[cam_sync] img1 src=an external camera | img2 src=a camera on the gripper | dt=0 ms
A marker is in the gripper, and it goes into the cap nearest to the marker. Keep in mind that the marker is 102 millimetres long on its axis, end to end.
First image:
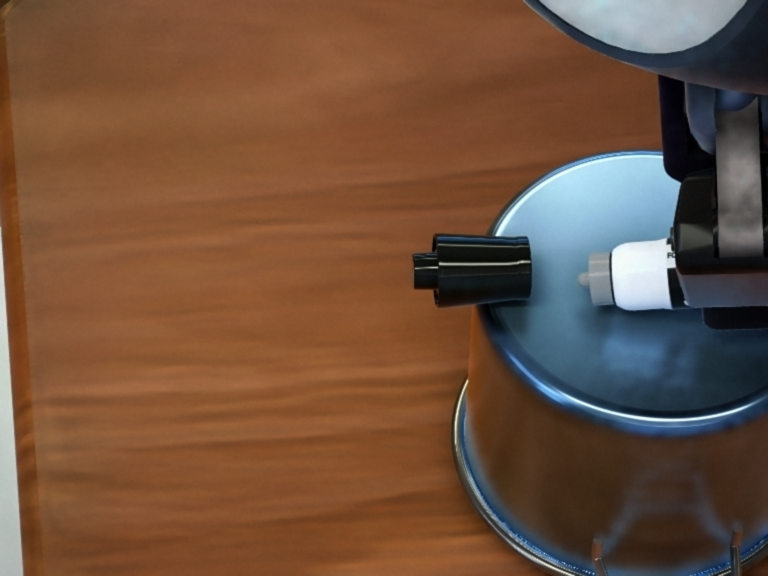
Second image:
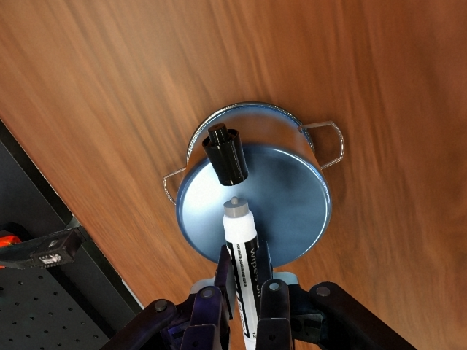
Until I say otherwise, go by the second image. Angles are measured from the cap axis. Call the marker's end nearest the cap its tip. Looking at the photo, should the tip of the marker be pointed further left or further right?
It should be pointed further left.

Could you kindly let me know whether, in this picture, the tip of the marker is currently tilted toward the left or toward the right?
The tip is tilted toward the right.

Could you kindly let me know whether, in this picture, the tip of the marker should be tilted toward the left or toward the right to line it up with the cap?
The tip should be tilted toward the left.

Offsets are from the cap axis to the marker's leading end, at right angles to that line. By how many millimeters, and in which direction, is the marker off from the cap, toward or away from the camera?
1.9 mm away from the camera

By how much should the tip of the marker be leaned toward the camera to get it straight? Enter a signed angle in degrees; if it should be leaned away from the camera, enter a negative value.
11.0°

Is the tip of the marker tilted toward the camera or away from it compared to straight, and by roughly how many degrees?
Away from the camera, 11.0°

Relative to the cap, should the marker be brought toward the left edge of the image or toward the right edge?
It should be brought toward the right edge.

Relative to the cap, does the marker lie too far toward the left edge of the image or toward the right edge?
It lies too far toward the left edge.

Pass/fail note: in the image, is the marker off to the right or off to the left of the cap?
Off to the left
